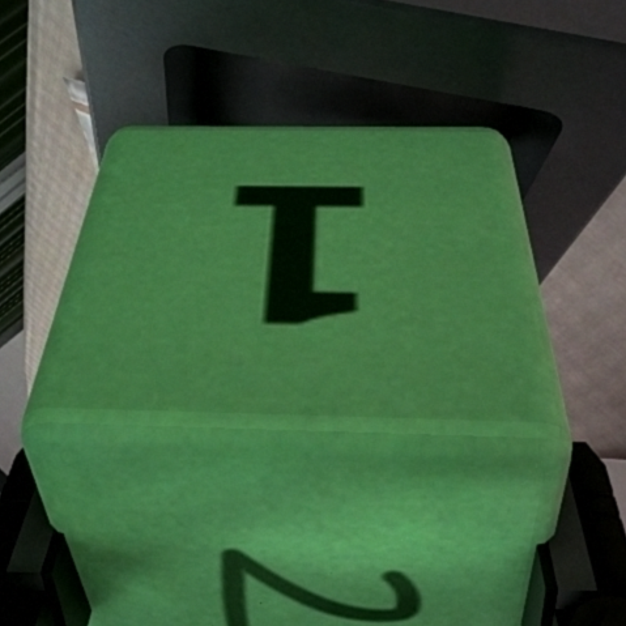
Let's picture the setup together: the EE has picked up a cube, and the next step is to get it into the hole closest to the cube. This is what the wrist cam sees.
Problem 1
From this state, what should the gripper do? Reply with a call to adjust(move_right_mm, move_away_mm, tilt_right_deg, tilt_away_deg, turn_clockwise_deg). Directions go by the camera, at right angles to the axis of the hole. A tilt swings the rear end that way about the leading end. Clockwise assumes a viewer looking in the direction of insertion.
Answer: adjust(3.4, -1.5, -6, 21, 9)
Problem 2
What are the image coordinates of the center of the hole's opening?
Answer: [342, 180]
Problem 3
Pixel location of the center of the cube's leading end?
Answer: [311, 263]
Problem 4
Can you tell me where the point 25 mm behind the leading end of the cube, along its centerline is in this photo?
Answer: [308, 356]
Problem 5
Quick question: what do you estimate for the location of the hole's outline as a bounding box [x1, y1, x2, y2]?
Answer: [163, 40, 581, 284]
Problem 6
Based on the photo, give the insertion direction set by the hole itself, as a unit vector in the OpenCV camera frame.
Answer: [0.19, -0.87, 0.46]
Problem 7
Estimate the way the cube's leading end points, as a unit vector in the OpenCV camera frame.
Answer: [0.08, -0.65, 0.75]
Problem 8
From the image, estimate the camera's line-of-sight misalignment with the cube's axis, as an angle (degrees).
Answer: 43
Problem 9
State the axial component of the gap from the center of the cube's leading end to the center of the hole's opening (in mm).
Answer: 19.7
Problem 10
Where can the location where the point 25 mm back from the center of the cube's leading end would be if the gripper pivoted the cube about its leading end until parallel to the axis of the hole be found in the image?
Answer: [291, 379]
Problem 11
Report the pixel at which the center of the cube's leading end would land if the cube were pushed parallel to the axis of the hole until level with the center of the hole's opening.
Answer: [326, 181]
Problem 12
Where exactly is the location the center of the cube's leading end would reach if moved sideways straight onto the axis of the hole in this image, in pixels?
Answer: [328, 263]
